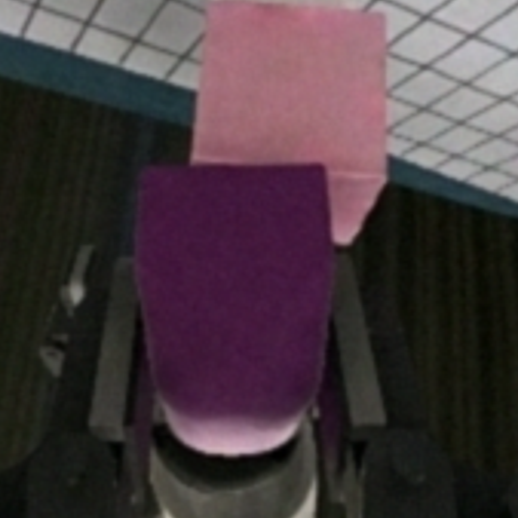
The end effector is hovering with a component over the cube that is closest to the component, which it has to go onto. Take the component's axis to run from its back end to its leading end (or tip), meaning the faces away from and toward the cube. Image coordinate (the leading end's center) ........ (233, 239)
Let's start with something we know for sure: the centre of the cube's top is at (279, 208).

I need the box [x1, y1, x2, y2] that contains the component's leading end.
[138, 161, 330, 292]
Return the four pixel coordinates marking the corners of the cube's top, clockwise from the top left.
(187, 160), (389, 180), (352, 247), (192, 231)
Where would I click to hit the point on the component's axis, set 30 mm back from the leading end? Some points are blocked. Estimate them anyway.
(236, 393)
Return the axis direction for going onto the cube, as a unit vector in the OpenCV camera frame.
[0.11, -0.91, 0.40]
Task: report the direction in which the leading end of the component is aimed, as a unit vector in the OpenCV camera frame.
[0.00, -0.88, 0.48]
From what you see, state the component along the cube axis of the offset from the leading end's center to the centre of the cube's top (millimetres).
4.2 mm
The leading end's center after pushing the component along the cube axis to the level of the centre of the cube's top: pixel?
(235, 219)
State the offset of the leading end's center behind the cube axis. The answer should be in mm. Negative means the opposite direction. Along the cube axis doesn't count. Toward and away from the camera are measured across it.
8.1
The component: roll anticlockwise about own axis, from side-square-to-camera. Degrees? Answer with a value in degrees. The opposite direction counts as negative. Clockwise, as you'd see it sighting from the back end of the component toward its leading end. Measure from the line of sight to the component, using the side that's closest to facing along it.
-1
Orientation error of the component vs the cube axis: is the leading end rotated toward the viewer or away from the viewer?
Away
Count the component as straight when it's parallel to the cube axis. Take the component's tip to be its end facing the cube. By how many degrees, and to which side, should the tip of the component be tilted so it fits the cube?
7° to the right
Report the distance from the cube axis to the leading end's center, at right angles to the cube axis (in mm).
11.6 mm
